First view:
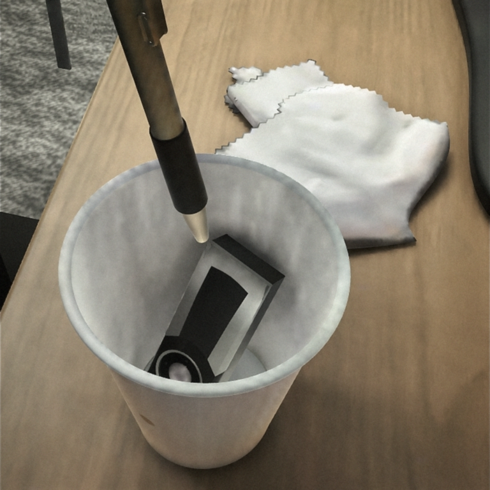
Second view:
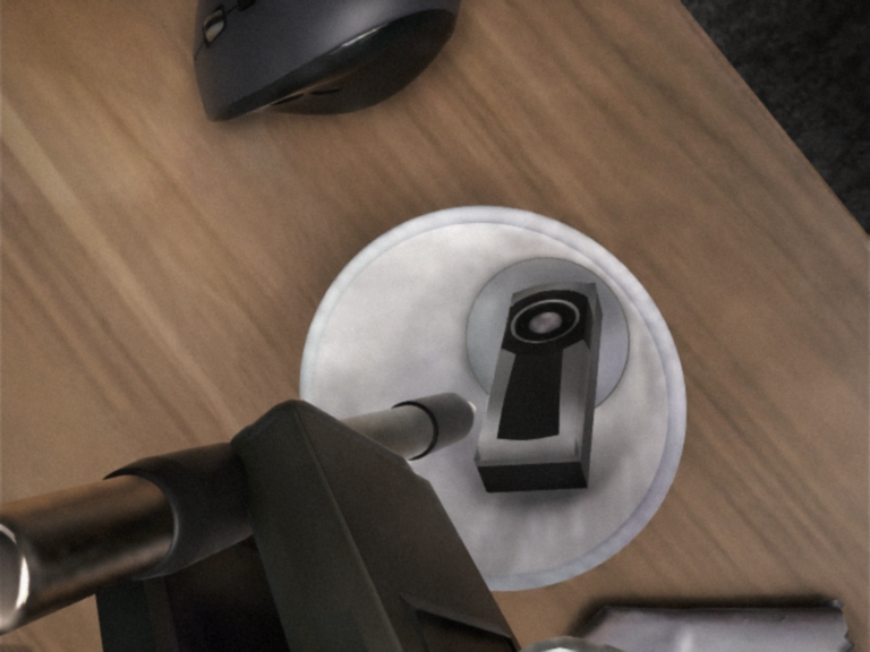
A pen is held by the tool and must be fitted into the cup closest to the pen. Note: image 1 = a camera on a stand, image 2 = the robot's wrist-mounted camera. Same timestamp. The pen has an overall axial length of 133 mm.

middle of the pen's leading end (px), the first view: (202, 237)
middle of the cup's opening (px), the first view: (205, 258)
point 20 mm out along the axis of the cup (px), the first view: (206, 217)
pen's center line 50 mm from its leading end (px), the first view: (166, 123)
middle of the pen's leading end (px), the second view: (467, 411)
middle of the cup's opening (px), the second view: (478, 405)
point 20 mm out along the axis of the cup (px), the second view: (455, 427)
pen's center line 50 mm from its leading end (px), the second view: (406, 432)
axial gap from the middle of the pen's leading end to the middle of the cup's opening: 12 mm
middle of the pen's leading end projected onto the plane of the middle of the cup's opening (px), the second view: (480, 399)
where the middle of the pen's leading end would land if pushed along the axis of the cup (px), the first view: (201, 259)
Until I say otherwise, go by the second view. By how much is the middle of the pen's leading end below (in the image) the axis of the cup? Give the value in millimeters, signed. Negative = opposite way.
-1
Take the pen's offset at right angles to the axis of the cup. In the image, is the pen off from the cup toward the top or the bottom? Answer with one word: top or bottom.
top
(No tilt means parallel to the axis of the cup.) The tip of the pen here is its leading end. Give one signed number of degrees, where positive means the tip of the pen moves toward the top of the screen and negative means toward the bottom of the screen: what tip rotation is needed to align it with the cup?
10
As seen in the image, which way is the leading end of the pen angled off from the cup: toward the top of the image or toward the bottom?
bottom
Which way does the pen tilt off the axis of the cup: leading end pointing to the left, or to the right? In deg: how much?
left, 4°
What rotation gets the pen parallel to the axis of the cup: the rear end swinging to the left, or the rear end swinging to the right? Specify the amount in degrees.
left, 4°
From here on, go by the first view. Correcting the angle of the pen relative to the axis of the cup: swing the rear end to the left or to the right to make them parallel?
right
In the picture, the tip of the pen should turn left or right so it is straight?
left
